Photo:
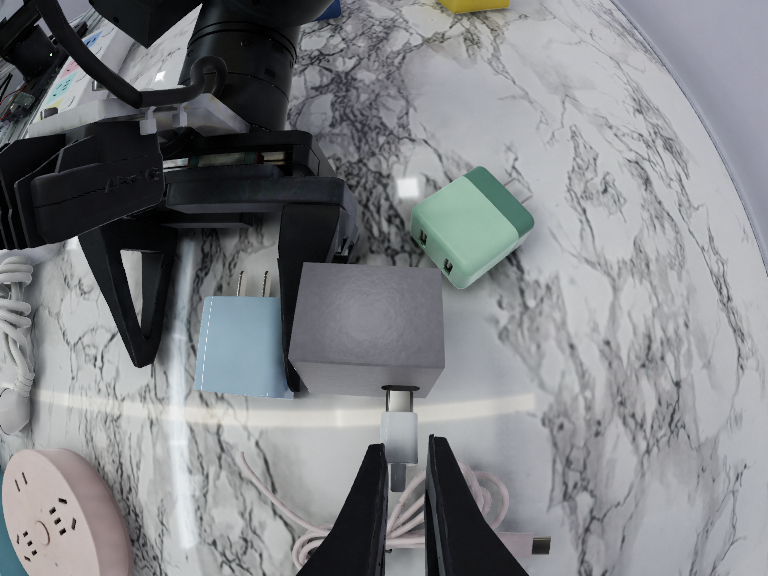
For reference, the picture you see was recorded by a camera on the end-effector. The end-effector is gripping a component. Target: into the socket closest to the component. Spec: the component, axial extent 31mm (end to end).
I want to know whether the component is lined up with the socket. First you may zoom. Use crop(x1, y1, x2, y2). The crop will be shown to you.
crop(310, 360, 470, 520)
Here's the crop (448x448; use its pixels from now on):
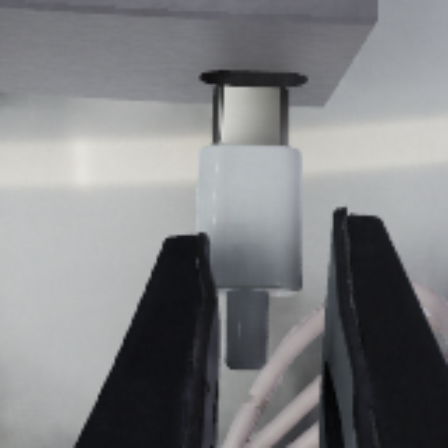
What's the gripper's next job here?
Tilt the component's rear end 5.8 deg away from the camera, pivoting on its leading end. Move the component 0.7 mm towards the camera. Then push it straight in.
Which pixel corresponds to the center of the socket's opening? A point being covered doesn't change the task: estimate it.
(253, 79)
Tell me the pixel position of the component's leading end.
(251, 89)
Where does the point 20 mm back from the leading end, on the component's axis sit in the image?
(248, 269)
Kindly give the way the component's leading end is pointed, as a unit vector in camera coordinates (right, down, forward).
[0.03, -0.81, 0.59]
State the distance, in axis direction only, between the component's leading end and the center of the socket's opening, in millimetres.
0.9
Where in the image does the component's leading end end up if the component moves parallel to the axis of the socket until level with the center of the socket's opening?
(251, 80)
